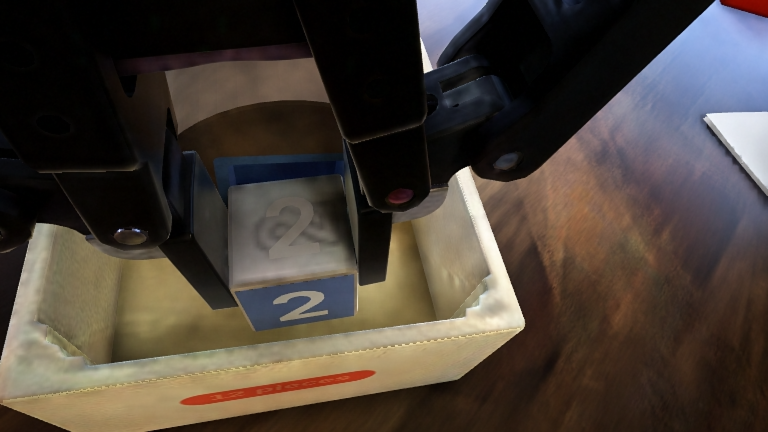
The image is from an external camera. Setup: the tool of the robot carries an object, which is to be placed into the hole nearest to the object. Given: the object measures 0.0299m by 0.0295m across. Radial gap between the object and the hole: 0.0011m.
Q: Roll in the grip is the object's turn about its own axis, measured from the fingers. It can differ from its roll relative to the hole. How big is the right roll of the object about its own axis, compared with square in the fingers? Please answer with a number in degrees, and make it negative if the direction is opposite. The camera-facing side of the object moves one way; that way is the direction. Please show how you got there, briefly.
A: Across its leading end, its midline runs from x=238, y=215 to x=342, y=202
Square in the fingers, that would run from x=239, y=215 to x=342, y=201
So it's rolled about 2° right
Answer: 2

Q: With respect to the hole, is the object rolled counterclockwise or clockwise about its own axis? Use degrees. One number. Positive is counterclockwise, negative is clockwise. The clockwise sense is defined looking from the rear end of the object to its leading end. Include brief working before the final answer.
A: Across its leading end, its midline runs from x=238, y=215 to x=342, y=202
Matched to the hole, that would run from x=237, y=211 to x=342, y=205
So it's rolled about 7° counterclockwise
Answer: 7

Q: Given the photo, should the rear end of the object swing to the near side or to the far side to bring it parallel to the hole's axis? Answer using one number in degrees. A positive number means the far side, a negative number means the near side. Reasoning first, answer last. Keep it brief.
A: If it were straight, the object would be seen about 56° from end-on
It's seen about 56° from end-on
Its rear end leans 56 - 56 = 0°
Answer: 0

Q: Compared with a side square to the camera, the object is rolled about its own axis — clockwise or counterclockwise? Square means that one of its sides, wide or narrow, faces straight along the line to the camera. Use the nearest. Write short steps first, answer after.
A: Across its leading end, its midline runs from x=238, y=215 to x=342, y=202
Square to the camera, that would run from x=238, y=213 to x=342, y=203
So it's rolled about 3° counterclockwise
Answer: Counterclockwise

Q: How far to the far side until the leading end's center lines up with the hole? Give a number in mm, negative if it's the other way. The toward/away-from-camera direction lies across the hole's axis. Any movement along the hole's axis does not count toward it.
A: -2.4

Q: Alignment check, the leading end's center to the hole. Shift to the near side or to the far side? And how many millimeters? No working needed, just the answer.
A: 2.4 mm to the near side

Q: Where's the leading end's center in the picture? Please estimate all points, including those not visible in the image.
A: x=291, y=208

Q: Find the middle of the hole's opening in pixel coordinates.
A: x=291, y=197

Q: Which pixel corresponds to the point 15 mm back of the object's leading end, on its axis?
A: x=296, y=254

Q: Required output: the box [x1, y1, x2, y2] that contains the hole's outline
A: [226, 160, 353, 230]

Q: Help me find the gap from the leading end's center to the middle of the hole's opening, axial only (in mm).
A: 2.1

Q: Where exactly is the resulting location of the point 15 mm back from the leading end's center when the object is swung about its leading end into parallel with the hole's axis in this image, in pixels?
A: x=296, y=254

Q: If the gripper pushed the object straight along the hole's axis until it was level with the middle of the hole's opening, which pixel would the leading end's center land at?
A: x=291, y=202
